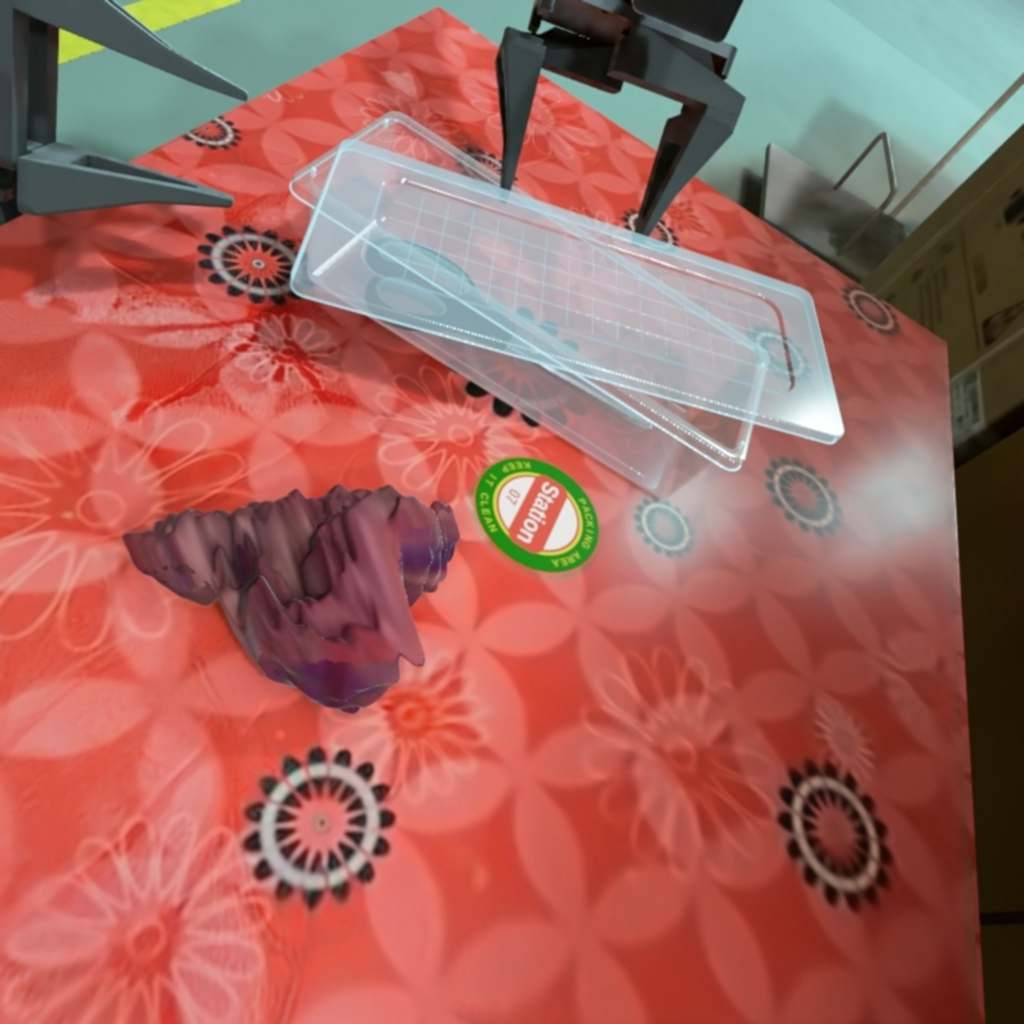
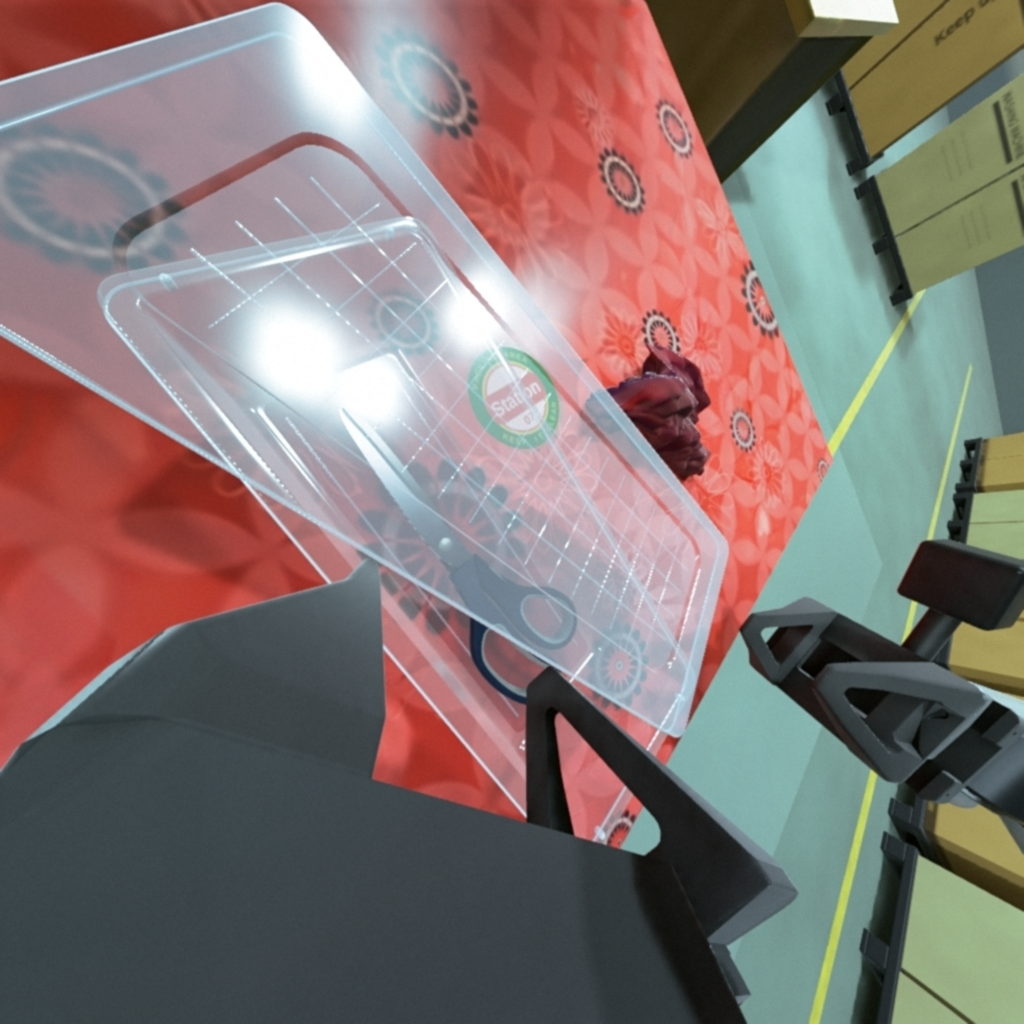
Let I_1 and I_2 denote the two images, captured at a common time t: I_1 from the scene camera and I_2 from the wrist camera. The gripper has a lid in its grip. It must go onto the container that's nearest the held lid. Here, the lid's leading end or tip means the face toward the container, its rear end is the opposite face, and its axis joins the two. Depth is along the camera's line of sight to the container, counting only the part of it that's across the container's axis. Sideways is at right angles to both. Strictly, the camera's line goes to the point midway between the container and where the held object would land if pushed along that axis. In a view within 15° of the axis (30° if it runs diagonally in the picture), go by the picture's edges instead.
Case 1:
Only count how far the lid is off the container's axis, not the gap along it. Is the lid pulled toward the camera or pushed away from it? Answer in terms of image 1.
pulled
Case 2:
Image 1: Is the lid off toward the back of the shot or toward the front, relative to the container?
Toward the front
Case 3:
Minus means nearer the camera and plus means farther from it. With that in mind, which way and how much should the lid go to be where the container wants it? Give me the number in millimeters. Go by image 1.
+24.3 mm
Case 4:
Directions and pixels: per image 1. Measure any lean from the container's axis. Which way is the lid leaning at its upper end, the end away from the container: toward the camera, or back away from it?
Toward the camera
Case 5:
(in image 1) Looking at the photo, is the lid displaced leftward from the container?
No
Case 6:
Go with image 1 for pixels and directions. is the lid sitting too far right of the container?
yes
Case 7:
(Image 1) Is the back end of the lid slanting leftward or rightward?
It slants leftward.
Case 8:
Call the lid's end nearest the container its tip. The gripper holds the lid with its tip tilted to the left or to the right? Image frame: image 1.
The tip is tilted to the right.
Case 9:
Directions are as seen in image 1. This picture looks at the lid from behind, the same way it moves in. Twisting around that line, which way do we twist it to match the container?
Clockwise.
